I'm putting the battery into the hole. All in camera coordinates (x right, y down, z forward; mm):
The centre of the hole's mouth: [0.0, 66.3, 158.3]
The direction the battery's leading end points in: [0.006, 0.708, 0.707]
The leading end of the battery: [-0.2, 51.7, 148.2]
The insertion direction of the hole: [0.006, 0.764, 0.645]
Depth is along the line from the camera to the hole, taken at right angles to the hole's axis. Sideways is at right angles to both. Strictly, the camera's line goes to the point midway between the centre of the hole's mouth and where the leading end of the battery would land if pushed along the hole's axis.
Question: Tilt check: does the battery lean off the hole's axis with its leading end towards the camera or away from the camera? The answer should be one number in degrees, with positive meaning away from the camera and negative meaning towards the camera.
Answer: +5

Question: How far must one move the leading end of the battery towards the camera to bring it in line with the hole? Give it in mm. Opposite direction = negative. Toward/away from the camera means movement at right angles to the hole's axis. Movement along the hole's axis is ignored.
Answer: +1.7

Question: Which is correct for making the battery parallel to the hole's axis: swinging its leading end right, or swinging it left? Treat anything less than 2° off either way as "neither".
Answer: neither
